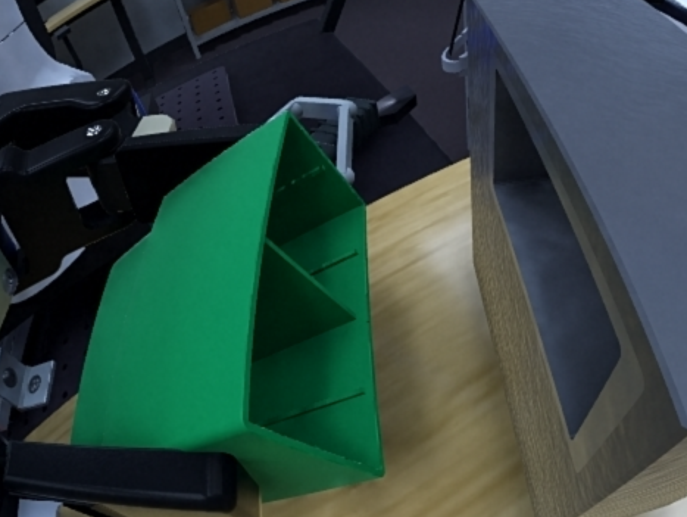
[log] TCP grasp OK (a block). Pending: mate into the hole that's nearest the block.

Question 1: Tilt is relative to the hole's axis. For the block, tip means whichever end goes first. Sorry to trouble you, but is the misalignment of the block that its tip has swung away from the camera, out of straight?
No
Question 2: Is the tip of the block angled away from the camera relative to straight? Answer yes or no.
no
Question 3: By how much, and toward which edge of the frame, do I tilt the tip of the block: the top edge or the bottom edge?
12° toward the bottom edge
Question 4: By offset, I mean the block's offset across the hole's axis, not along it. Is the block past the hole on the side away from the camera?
No
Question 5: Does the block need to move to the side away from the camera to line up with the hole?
Yes
